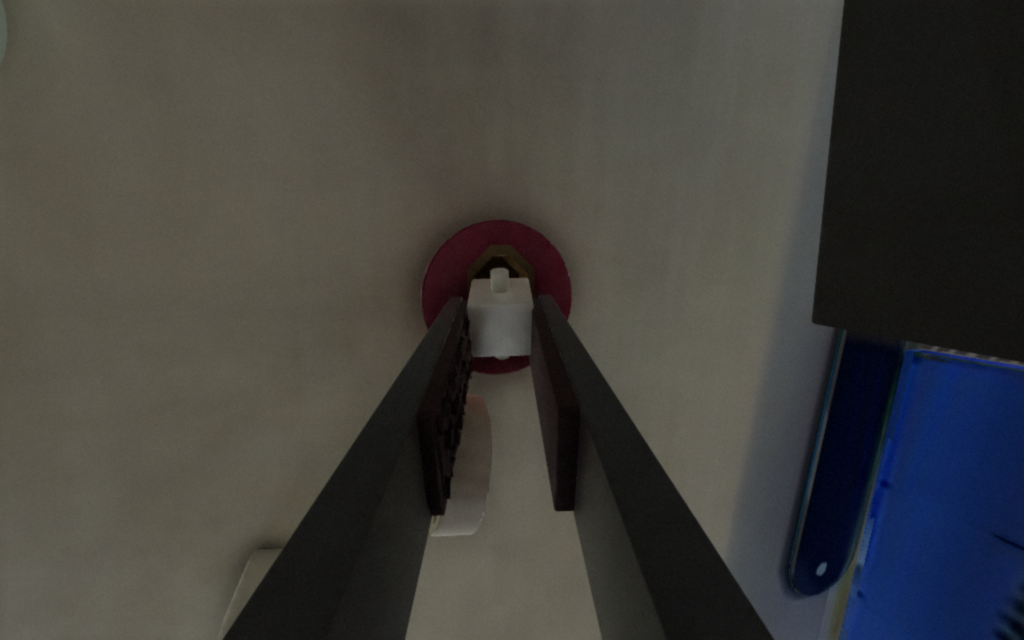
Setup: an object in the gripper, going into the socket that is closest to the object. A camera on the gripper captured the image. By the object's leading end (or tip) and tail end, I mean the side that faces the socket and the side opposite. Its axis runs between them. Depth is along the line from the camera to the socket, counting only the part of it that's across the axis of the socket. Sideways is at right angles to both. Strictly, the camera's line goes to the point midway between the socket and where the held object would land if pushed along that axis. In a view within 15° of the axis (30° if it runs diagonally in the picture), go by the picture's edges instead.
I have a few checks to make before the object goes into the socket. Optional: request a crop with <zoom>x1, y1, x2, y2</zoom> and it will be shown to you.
<zoom>420, 210, 600, 390</zoom>
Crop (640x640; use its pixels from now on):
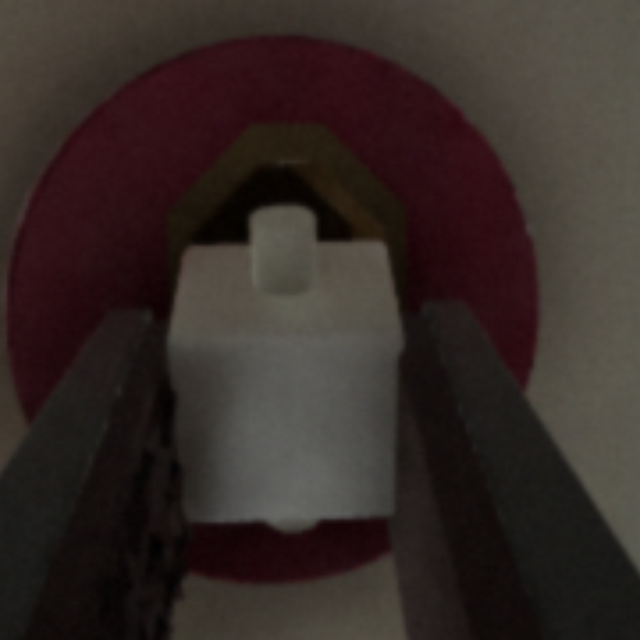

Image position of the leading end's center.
(288, 328)

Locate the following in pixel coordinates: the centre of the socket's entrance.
(292, 321)

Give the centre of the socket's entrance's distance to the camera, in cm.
11.0 cm

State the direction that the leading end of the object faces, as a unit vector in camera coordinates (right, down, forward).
[-0.03, -0.51, 0.86]

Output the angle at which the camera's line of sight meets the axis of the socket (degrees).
16 degrees

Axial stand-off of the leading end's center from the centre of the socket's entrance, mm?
6.9 mm

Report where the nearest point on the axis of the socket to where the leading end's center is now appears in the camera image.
(312, 329)

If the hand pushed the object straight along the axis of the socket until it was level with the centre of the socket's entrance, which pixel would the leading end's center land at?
(269, 320)

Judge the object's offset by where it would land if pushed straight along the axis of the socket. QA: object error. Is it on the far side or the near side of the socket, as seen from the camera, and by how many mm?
Near side, 2.1 mm

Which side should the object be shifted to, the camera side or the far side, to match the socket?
The far side, 2.1 mm.

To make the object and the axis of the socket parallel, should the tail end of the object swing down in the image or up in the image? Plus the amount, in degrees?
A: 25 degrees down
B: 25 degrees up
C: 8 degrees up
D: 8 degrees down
B

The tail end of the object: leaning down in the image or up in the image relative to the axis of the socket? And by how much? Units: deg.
Down, 25 degrees

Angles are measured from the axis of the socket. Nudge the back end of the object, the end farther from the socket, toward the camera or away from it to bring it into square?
Away from it

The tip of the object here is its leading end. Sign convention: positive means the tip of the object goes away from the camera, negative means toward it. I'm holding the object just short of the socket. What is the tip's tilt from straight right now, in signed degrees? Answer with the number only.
5
